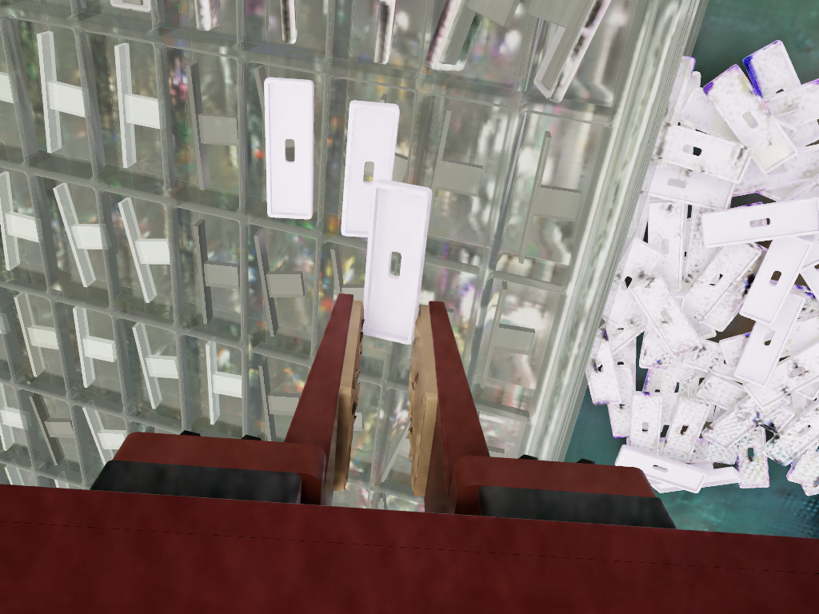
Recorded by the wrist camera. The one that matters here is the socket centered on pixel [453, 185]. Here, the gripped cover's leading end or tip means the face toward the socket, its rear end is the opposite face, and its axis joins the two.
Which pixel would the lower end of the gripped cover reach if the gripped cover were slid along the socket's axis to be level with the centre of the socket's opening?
(430, 212)
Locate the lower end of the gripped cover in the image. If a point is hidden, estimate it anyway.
(396, 262)
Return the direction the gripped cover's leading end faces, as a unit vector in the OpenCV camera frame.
[0.26, -0.44, 0.86]
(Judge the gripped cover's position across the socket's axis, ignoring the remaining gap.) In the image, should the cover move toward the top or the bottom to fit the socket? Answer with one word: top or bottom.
top
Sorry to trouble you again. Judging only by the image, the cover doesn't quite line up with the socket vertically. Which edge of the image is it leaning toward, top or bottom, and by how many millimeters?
Bottom, 7.6 mm
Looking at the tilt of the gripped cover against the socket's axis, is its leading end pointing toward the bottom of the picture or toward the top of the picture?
down
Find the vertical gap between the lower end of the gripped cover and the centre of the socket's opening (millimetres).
30.9
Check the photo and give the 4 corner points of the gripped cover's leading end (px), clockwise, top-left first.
(376, 177), (433, 187), (415, 339), (364, 327)
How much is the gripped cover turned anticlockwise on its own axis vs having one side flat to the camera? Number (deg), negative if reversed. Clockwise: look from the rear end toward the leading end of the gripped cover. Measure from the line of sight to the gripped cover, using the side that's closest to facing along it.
27
